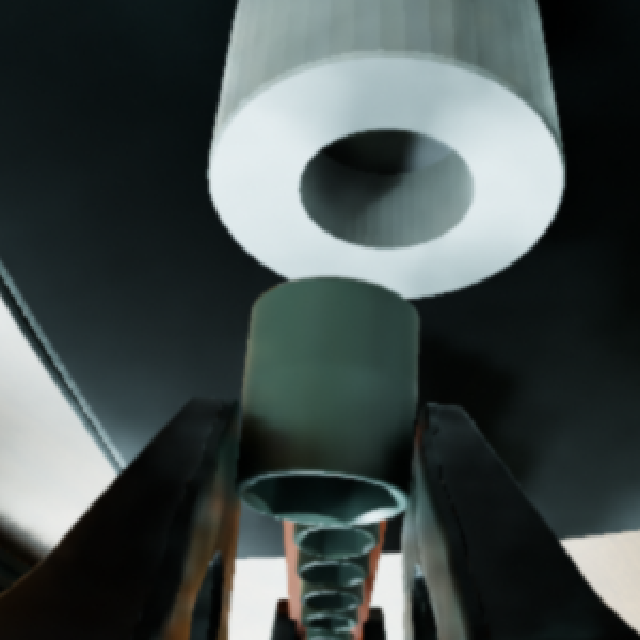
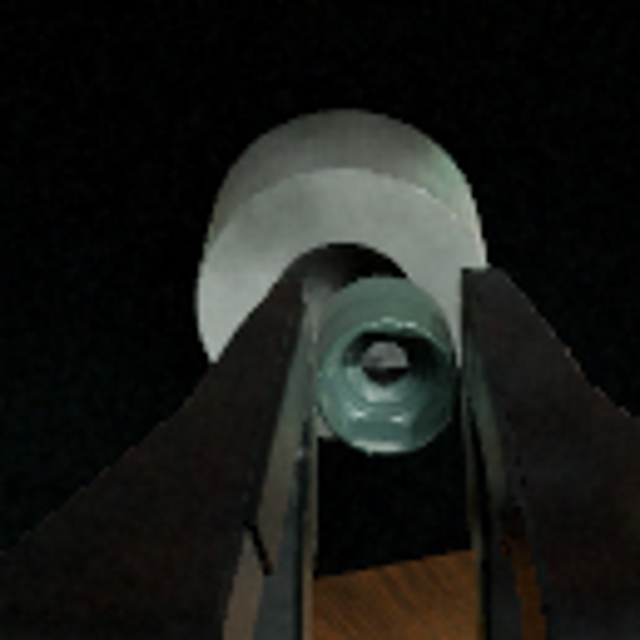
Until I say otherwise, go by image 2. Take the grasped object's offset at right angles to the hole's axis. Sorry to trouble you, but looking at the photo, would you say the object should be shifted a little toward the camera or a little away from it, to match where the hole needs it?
away
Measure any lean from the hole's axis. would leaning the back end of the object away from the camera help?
yes
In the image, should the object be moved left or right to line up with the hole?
Left
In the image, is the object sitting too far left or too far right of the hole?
Right
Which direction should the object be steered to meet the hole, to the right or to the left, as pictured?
It should be steered to the left.
